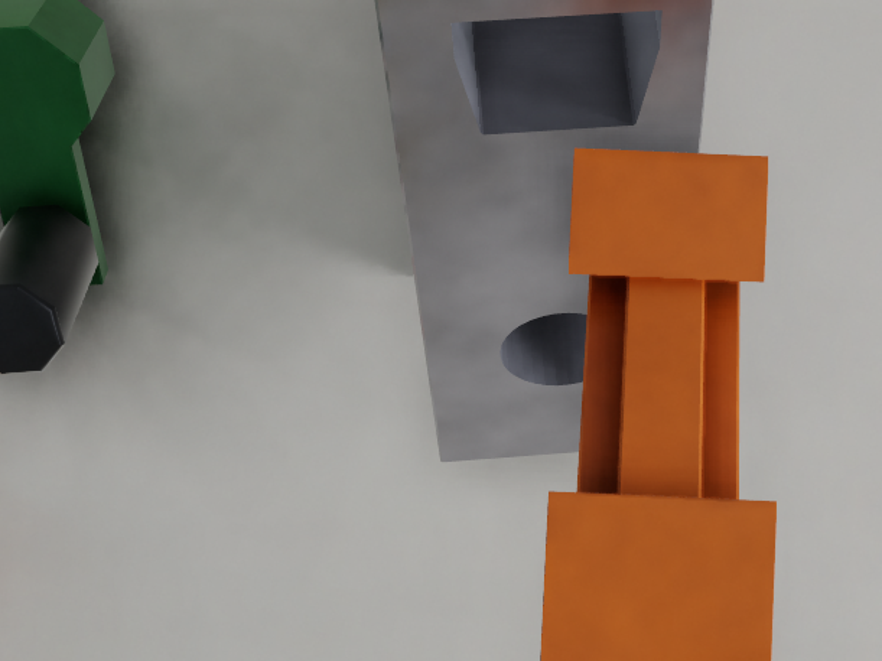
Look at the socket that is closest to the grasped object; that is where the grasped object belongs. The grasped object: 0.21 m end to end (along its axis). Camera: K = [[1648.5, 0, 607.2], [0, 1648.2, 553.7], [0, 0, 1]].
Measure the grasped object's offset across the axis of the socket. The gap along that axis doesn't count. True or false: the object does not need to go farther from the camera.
True

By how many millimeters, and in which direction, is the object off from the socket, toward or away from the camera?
7.4 mm away from the camera

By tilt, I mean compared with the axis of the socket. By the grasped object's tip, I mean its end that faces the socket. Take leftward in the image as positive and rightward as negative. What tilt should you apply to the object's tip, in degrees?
8°

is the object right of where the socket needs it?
yes

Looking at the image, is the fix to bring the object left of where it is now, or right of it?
The fix is to bring it left.

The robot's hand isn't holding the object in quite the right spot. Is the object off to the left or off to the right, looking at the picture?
It's off to the right.
